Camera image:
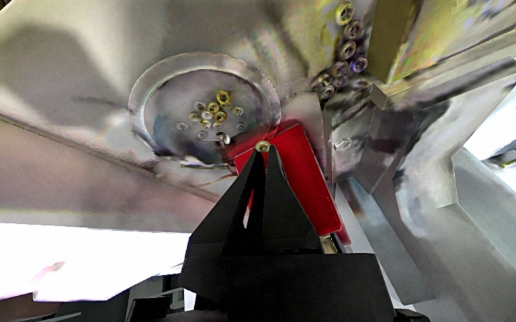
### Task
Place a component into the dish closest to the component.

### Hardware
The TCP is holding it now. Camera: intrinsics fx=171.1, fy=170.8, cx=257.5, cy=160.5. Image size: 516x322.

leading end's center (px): [263, 144]
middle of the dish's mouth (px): [214, 128]
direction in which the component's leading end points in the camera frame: [0.01, -0.82, 0.57]
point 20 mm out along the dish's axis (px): [216, 148]
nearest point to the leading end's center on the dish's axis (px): [217, 154]
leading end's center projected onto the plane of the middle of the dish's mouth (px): [255, 120]
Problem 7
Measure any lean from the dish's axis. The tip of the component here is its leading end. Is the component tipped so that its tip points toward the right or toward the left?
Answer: Its tip points toward the right.
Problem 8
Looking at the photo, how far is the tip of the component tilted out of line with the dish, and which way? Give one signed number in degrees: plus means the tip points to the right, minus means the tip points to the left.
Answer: 13.1°
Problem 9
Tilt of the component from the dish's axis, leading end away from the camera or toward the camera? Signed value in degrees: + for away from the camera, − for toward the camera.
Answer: +1.1
